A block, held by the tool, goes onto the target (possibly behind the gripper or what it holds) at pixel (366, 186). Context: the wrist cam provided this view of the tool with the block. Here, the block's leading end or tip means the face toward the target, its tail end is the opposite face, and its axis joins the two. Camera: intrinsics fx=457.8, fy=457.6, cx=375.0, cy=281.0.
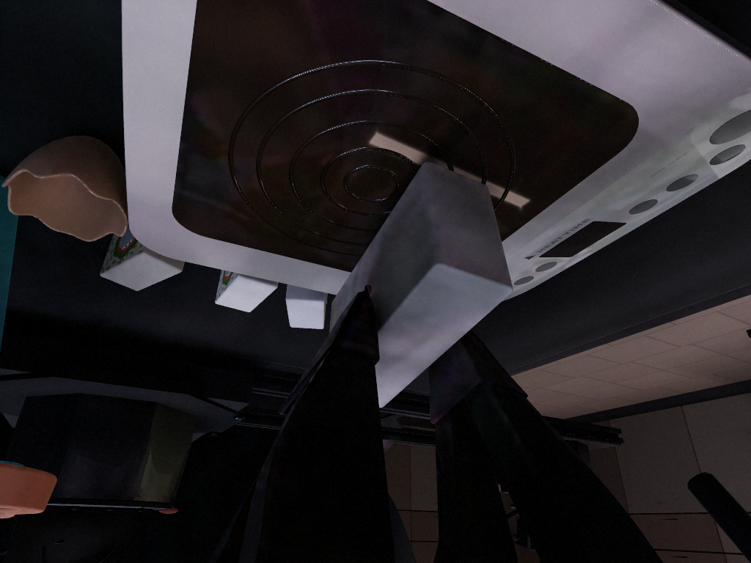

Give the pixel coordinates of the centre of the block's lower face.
[399, 252]
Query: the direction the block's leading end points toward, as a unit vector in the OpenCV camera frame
[0.00, -0.77, 0.64]
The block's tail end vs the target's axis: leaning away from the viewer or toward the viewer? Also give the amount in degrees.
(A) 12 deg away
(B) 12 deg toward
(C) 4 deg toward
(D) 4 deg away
B
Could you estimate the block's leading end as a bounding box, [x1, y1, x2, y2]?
[330, 158, 490, 317]
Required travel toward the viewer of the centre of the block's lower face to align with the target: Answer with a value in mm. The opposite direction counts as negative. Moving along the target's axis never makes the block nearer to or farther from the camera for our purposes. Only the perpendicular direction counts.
11.0
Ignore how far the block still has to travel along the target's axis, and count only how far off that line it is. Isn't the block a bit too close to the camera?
No
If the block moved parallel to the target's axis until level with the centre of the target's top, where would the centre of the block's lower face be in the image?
[399, 208]
